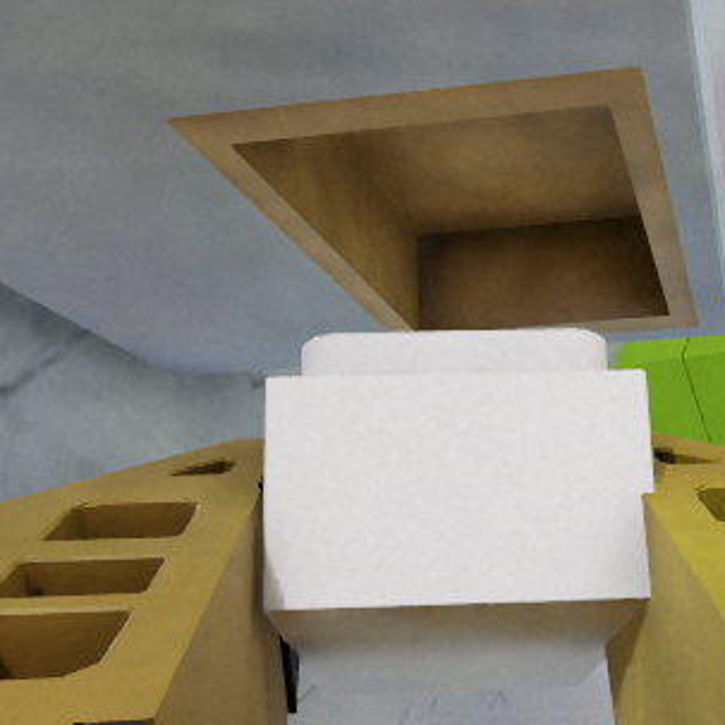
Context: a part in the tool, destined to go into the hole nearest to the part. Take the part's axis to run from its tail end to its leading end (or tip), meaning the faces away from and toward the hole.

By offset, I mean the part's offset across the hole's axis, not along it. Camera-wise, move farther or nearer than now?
Farther
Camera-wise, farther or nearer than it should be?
Nearer
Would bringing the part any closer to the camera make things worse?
Yes
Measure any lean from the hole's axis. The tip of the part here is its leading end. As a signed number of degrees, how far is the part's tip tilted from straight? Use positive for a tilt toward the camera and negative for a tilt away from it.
-5°
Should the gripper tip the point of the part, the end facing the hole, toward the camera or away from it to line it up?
Toward the camera
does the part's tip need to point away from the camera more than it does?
no
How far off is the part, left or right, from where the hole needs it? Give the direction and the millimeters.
4.8 mm left
